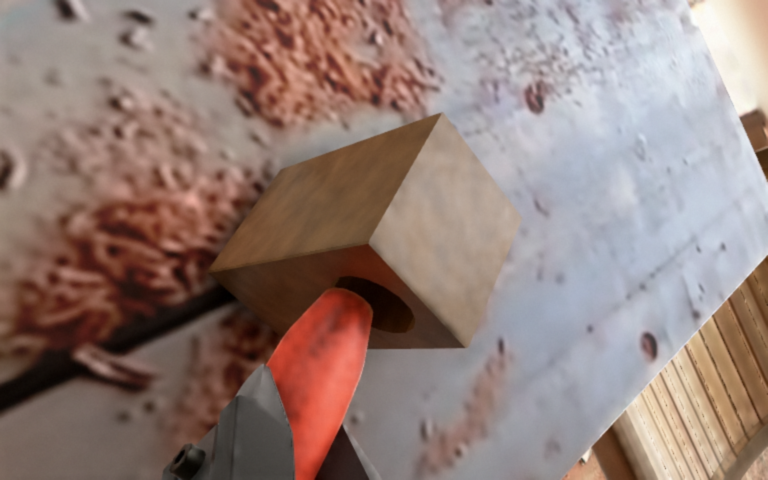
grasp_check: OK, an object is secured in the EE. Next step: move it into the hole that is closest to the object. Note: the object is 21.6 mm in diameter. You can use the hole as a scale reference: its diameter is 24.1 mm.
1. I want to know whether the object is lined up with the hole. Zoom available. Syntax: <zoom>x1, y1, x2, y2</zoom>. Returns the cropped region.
<zoom>220, 190, 460, 430</zoom>
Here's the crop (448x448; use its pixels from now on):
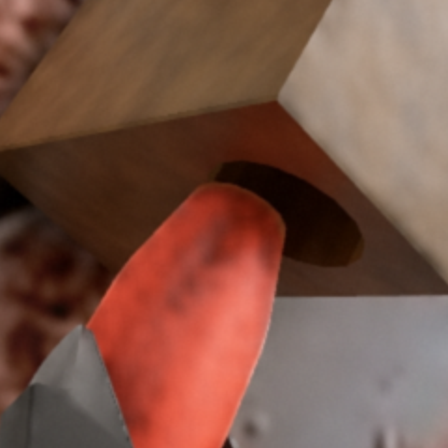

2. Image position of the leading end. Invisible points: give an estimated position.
(239, 214)

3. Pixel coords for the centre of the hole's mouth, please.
(284, 215)

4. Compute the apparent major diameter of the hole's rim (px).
172

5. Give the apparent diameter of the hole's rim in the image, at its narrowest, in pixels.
77

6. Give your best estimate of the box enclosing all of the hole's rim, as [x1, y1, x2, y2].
[207, 161, 365, 267]

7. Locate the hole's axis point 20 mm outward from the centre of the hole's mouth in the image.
(220, 336)

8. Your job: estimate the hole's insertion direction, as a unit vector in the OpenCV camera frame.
[0.41, -0.74, 0.53]

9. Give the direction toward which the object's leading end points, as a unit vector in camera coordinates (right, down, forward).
[0.36, -0.72, 0.59]

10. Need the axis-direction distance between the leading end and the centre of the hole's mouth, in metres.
0.0041

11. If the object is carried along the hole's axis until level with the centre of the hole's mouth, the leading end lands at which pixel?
(251, 191)

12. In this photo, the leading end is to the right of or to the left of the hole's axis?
Left

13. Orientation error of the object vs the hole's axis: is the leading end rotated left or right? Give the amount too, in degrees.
2.1 degrees left

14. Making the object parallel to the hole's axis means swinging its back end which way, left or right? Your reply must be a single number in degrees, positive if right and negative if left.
-2.1

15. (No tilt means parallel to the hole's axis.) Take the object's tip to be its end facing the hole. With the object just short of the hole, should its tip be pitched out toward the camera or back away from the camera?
Out toward the camera

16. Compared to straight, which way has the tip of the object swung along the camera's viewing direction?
Away from the camera
